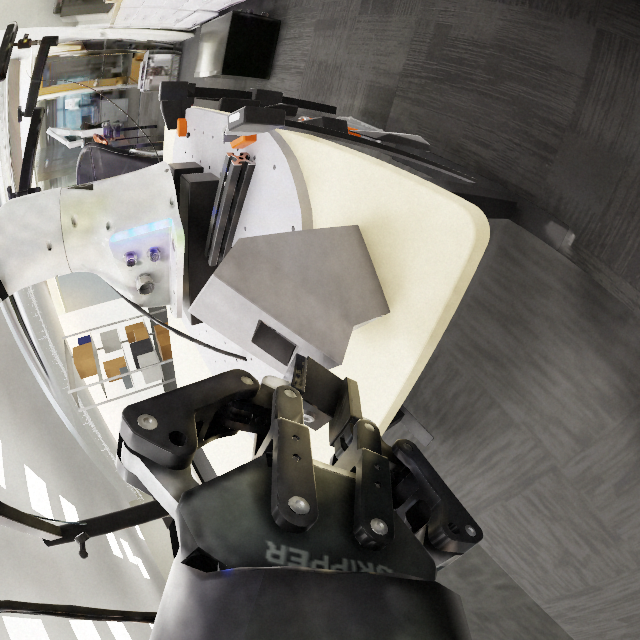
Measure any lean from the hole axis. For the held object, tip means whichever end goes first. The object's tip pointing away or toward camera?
away
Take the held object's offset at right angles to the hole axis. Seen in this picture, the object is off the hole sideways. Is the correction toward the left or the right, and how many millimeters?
Toward the left, 30.8 mm
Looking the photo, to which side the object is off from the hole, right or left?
Right
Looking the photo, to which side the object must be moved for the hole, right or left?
Left
